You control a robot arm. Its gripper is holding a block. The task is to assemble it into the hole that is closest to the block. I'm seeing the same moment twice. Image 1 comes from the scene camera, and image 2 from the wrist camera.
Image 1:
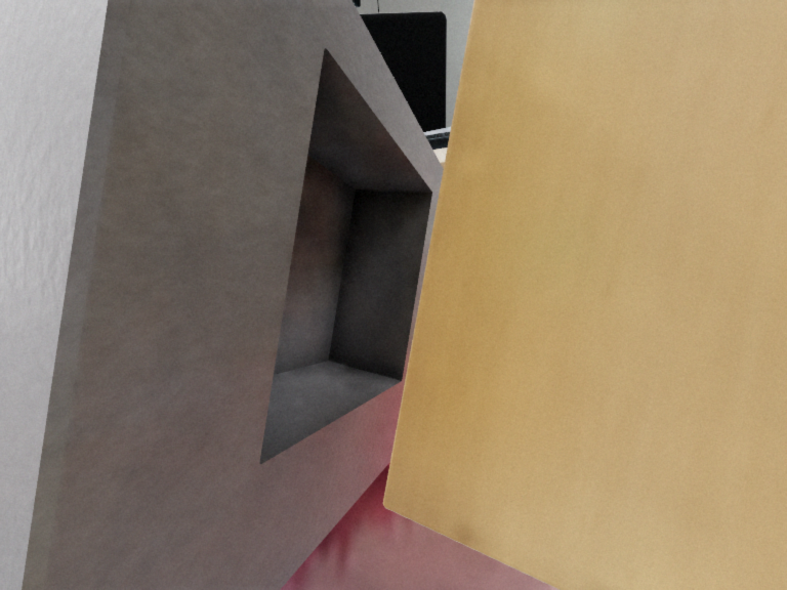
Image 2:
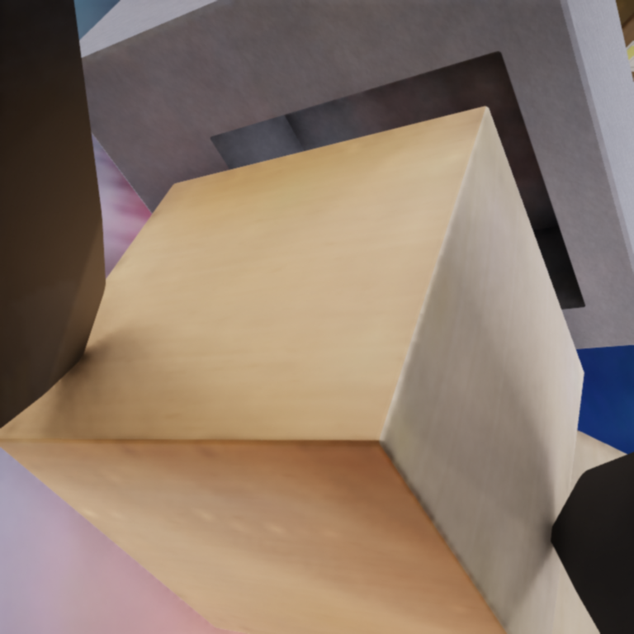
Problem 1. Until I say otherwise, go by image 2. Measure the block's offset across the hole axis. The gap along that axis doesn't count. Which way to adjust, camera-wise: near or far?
Far.

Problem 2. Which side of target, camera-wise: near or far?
Near.
